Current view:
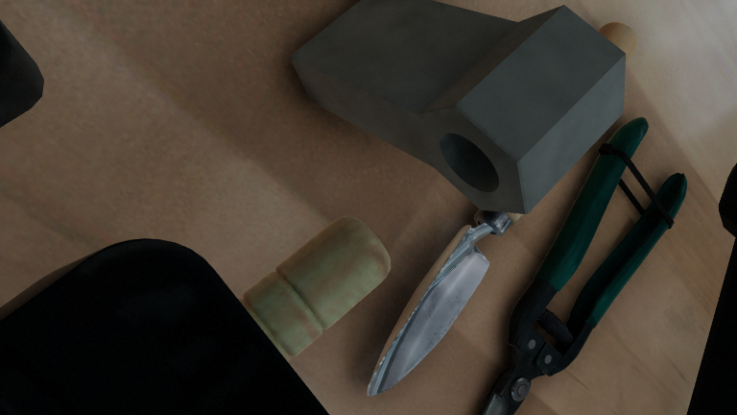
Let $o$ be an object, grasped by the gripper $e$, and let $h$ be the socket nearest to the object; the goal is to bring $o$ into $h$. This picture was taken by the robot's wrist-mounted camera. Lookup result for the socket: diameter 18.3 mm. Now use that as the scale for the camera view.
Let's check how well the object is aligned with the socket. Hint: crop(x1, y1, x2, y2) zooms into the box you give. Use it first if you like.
crop(240, 25, 630, 415)
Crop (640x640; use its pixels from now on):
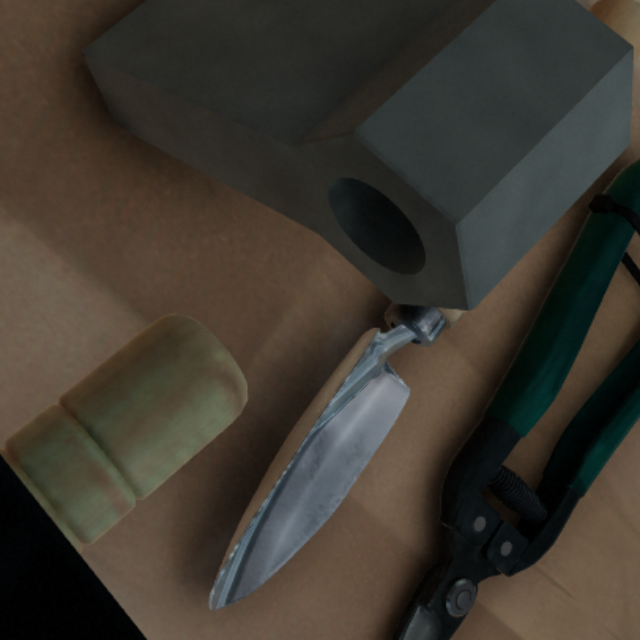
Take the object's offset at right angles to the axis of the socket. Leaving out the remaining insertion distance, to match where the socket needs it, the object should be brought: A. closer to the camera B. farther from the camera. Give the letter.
B
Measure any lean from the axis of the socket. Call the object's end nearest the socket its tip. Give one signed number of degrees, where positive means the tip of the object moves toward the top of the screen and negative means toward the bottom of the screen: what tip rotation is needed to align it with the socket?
3.9
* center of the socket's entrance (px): (375, 227)
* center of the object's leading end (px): (217, 351)
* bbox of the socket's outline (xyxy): [328, 177, 425, 274]
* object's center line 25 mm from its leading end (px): (70, 473)
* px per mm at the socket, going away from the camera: 3.1
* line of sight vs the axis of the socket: 63.7°
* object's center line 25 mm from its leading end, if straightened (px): (79, 483)
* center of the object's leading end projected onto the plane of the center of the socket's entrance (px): (369, 206)
